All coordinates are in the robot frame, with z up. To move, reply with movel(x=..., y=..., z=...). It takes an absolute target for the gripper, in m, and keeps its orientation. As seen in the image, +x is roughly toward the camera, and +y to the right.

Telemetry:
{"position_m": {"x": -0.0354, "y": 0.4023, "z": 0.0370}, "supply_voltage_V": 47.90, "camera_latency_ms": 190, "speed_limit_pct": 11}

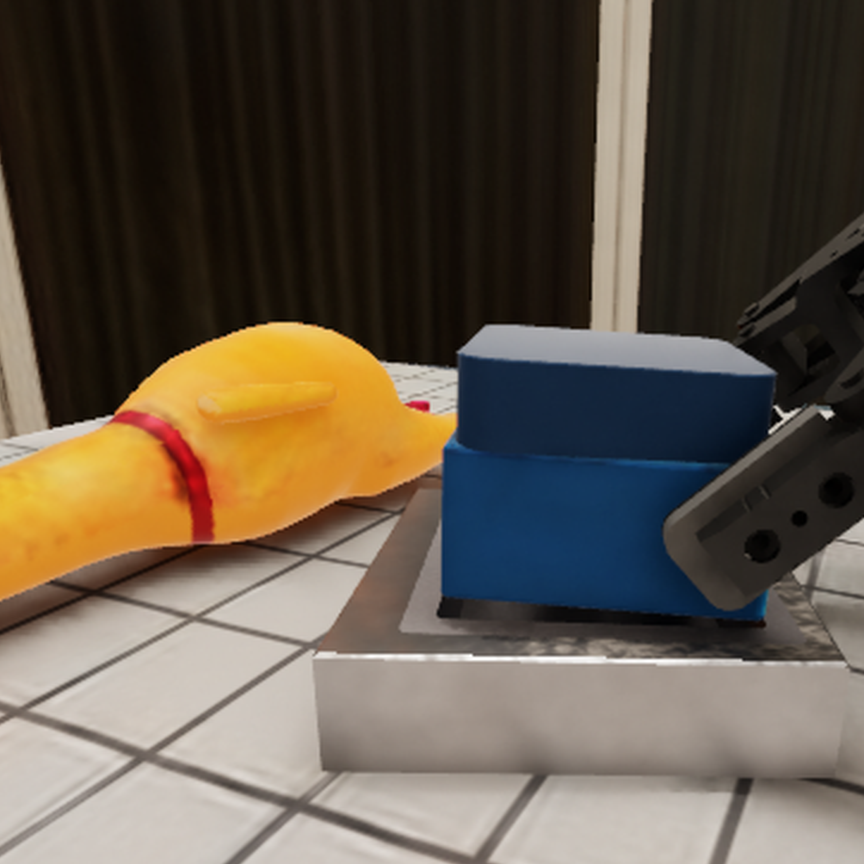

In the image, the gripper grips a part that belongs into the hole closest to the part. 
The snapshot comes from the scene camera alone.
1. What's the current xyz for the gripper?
{"x": -0.0354, "y": 0.4023, "z": 0.0370}
